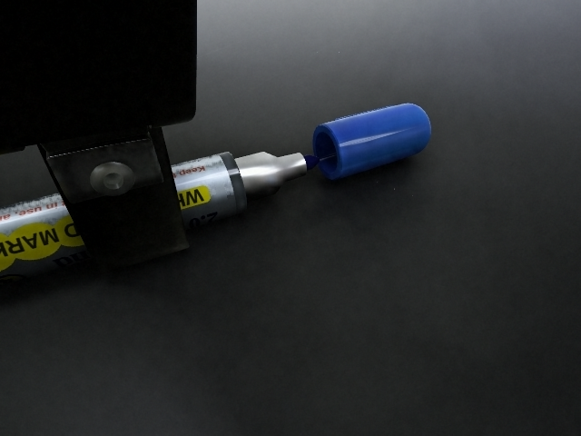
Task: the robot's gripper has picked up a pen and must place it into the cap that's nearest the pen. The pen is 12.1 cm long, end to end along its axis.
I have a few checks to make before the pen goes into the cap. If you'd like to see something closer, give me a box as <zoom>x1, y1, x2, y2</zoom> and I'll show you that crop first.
<zoom>230, 90, 350, 210</zoom>
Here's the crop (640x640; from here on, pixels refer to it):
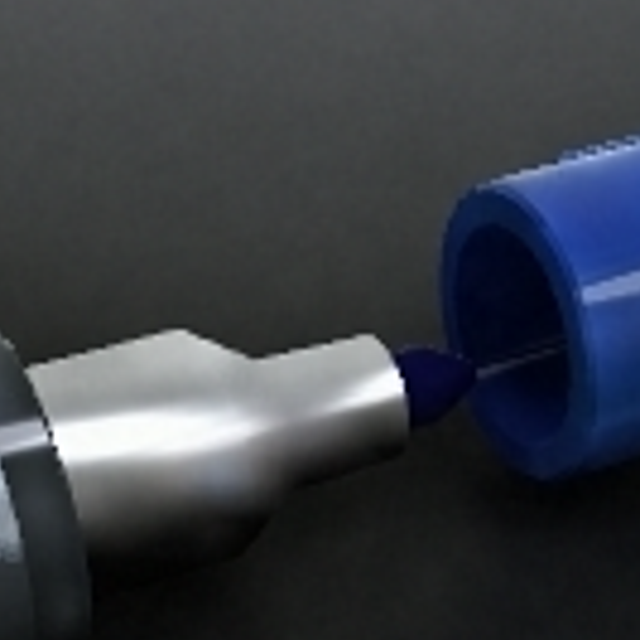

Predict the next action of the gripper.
It's lined up and straight, so guide it straight in.

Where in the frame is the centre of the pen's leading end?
[475, 370]

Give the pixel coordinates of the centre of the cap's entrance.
[510, 337]

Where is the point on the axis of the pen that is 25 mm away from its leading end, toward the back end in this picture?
[75, 481]

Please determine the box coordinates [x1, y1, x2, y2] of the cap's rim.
[455, 223, 570, 447]

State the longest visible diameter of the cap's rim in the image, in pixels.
229 px

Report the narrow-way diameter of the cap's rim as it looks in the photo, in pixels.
104 px

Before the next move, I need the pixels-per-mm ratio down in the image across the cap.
17.4

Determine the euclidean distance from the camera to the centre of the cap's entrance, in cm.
11.4 cm

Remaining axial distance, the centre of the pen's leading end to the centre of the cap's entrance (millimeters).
2.0 mm

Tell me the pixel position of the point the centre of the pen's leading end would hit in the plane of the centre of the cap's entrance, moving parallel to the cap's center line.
[504, 362]

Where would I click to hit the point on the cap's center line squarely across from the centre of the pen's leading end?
[480, 345]
